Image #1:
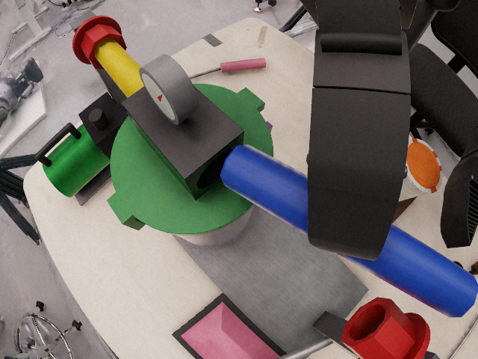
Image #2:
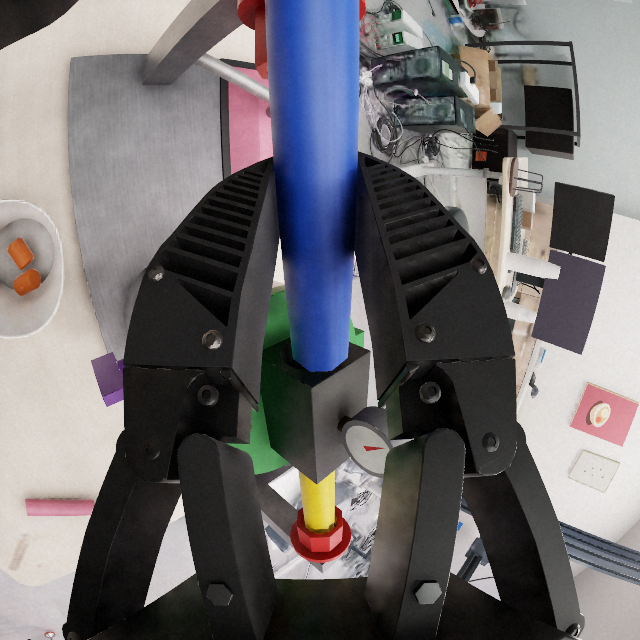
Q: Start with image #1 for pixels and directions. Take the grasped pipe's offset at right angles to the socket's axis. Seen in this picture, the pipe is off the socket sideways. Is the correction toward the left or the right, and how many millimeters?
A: Toward the left, 8.2 mm
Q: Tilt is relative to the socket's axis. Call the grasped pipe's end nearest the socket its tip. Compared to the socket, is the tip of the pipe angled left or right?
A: Left.
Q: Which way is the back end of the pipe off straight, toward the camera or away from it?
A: Toward the camera, by 8°.
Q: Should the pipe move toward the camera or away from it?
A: away
